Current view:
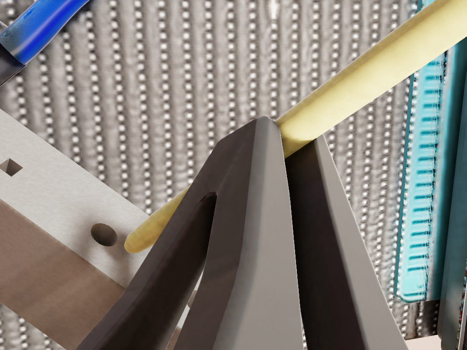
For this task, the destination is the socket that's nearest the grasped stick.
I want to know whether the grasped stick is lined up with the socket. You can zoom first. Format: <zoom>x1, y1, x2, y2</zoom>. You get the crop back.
<zoom>40, 150, 200, 310</zoom>
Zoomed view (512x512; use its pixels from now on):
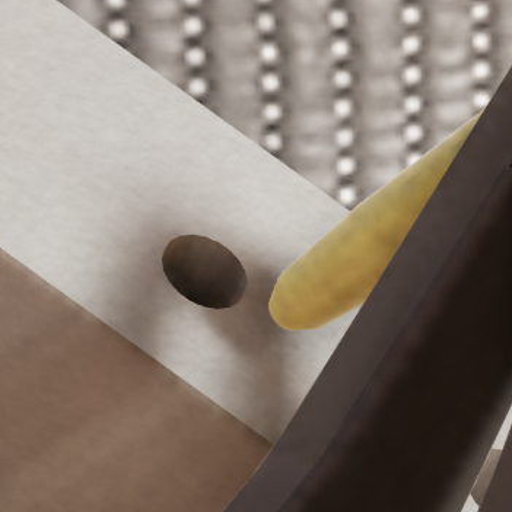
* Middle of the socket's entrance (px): [205, 271]
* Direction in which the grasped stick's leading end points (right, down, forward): [-0.59, 0.42, 0.69]
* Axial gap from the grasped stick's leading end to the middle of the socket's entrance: 6.3 mm
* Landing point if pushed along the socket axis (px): [261, 353]
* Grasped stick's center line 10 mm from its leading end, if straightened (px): [328, 239]
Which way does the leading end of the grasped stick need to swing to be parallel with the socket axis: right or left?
Right
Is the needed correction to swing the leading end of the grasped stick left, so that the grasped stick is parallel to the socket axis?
No
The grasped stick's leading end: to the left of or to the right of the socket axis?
Right
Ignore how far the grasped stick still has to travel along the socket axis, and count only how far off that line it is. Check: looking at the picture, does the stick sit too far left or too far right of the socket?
Too far right
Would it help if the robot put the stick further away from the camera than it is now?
Yes
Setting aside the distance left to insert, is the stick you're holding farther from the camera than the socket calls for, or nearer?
Nearer
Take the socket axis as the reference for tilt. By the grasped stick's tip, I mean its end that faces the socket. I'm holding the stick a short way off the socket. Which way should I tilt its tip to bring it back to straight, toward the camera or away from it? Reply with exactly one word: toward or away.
toward
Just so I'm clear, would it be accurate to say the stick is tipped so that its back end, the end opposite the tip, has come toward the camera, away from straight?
Yes
